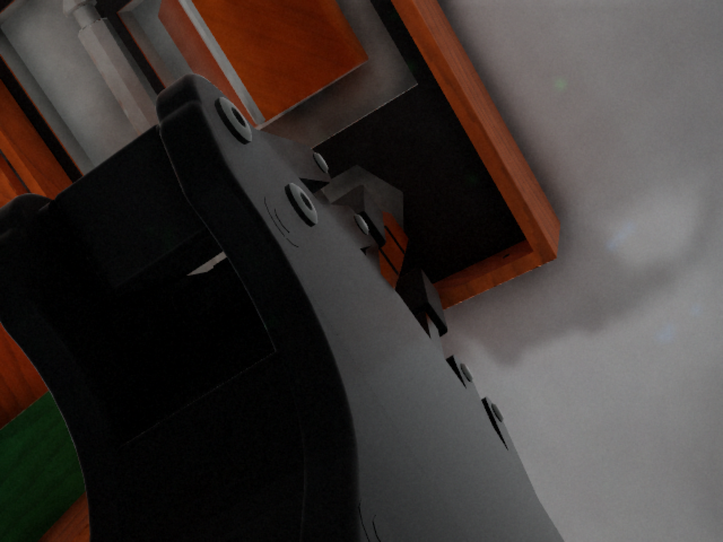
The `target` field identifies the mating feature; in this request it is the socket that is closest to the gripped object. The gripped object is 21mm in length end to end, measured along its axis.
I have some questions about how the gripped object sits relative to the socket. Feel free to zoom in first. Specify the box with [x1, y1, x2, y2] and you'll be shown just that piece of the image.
[220, 80, 480, 340]
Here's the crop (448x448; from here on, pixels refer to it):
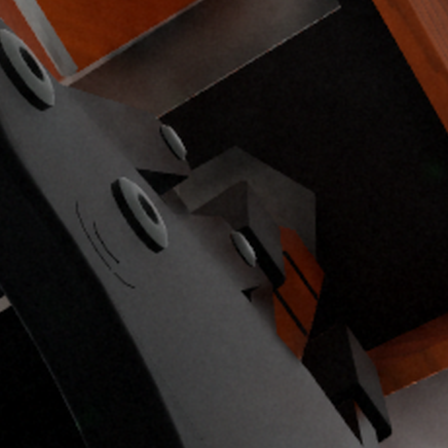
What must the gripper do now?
Tilt the gripped object's rear end 5° to the left and 7° toward the top of the picture, pivoting on its leading end. Shift the gripped object 0.25 cm to the left and 0.45 cm toward the top of the picture. Then slide it straight in.
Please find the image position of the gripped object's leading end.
[255, 278]
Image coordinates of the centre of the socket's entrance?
[239, 233]
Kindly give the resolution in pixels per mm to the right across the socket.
8.4
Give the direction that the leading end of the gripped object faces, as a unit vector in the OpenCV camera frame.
[0.18, -0.49, 0.85]
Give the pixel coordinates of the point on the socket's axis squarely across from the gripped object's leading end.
[234, 239]
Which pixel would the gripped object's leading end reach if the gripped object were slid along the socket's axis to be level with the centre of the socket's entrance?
[260, 272]
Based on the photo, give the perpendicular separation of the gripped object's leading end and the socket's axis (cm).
0.51 cm
